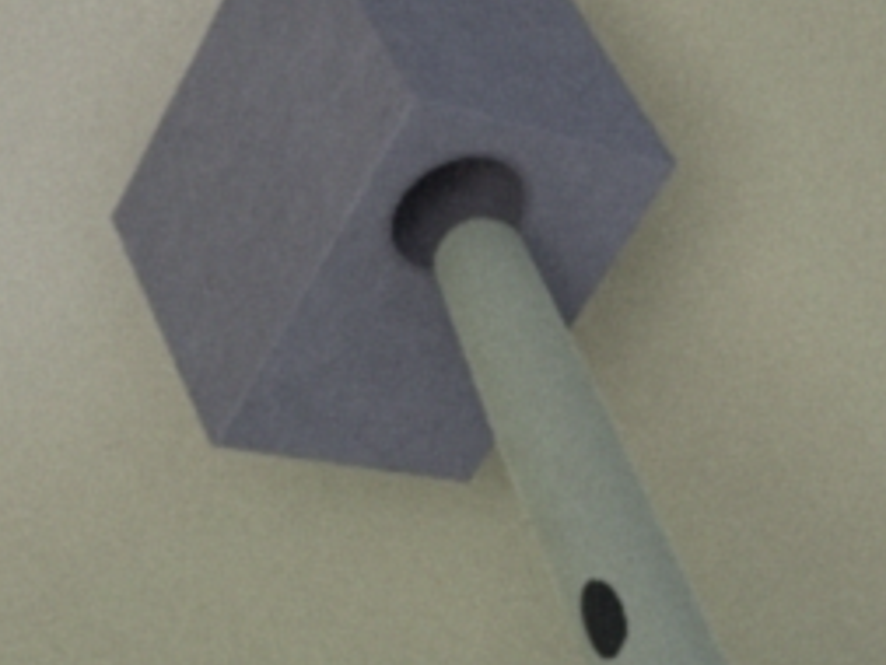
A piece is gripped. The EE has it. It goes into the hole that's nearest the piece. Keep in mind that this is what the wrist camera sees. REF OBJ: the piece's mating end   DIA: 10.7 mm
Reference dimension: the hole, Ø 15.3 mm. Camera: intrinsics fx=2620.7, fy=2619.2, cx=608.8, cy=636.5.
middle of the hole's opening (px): (458, 214)
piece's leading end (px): (474, 247)
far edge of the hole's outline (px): (482, 257)
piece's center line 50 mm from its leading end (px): (602, 544)
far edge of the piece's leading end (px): (490, 278)
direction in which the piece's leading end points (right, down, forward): [-0.28, -0.67, 0.69]
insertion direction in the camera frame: [-0.39, -0.72, 0.57]
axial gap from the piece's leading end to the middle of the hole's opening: 3 mm
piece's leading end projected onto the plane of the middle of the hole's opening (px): (464, 230)
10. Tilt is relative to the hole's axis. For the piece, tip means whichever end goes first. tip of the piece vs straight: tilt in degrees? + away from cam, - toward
+9°
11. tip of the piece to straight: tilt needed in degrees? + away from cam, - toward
-9°
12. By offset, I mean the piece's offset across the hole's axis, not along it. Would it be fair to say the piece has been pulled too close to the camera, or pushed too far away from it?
pushed
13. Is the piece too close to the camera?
No.
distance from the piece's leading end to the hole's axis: 3 mm
